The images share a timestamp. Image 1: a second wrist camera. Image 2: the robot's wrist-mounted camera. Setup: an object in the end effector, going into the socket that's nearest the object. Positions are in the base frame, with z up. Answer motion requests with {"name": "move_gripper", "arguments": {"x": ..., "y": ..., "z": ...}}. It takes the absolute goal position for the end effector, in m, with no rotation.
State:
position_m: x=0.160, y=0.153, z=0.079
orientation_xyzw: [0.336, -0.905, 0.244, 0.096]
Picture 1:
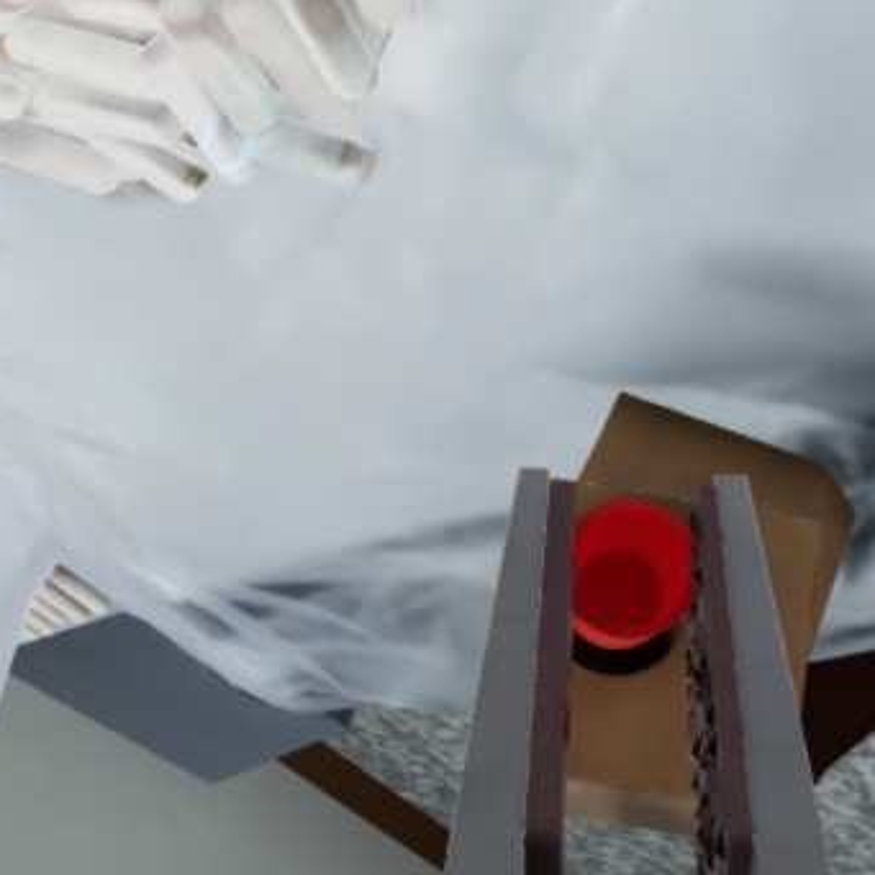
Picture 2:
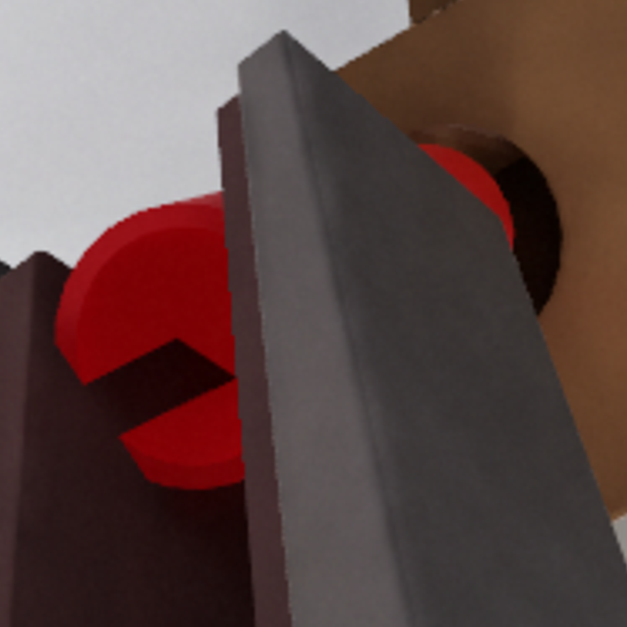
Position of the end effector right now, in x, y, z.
x=0.160, y=0.153, z=0.079
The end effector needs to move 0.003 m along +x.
{"name": "move_gripper", "arguments": {"x": 0.163, "y": 0.153, "z": 0.079}}
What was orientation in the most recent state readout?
[0.336, -0.905, 0.244, 0.096]
